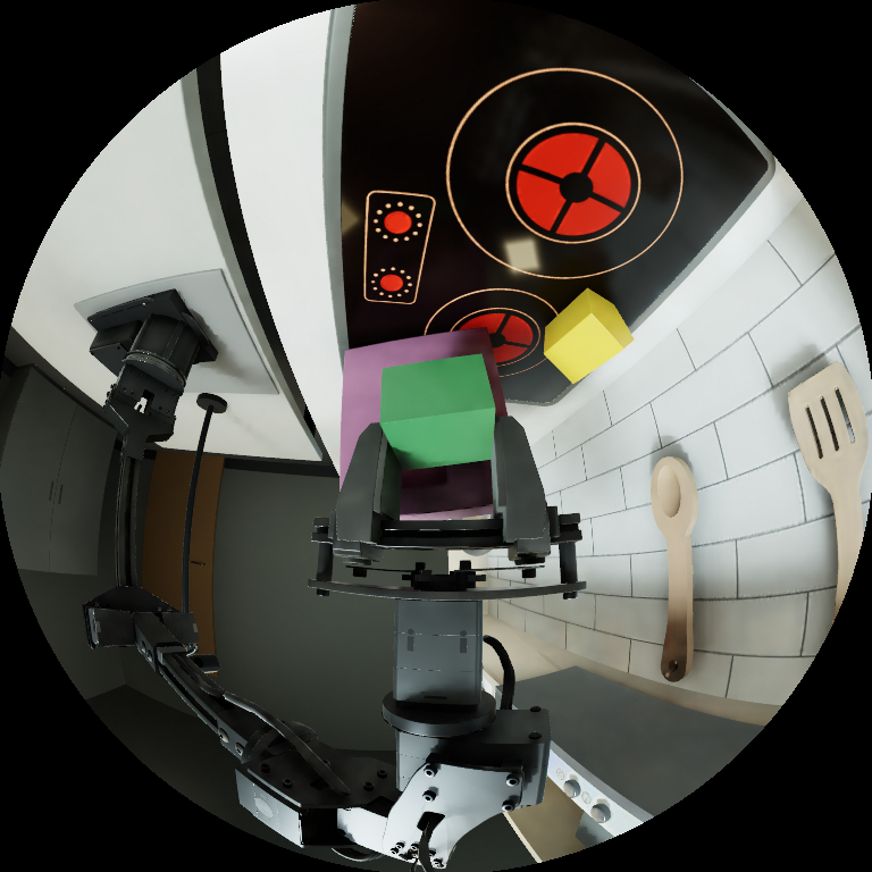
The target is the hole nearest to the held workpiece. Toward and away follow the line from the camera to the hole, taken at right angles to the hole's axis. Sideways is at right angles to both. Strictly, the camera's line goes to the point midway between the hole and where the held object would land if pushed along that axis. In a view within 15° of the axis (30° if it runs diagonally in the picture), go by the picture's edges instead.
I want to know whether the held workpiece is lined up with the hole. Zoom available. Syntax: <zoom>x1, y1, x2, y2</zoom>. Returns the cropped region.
<zoom>310, 260, 630, 580</zoom>
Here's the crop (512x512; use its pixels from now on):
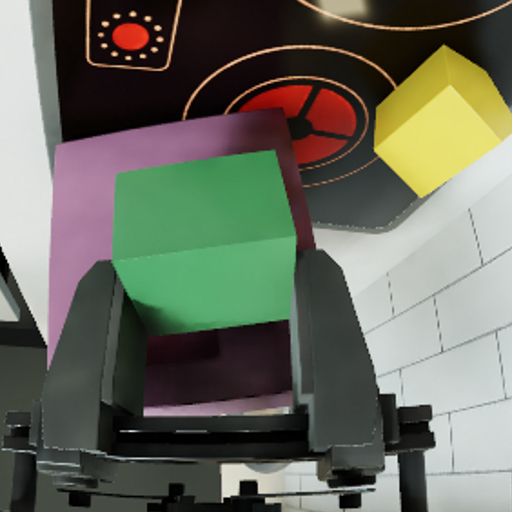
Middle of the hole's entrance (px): (147,318)
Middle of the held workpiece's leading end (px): (215,286)
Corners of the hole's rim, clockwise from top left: (83,282), (210,264), (220,357), (84,372)
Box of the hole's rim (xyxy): [83, 264, 220, 372]
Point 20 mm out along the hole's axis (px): (131,297)
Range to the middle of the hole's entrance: 15.2 cm
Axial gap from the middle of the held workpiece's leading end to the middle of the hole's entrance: 15.5 mm
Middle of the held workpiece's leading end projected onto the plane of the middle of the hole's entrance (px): (220,304)
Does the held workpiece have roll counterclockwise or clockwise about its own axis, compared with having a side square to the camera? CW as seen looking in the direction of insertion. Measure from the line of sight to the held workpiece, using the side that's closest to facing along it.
Clockwise
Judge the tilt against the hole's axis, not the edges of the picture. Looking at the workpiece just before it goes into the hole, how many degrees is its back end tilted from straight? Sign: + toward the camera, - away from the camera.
-10°
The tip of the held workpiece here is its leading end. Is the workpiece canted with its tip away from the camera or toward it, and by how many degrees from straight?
Tip toward the camera, 10°
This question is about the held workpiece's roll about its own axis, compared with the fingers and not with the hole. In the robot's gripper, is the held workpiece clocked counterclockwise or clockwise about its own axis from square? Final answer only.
Counterclockwise
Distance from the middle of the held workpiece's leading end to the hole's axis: 23.2 mm
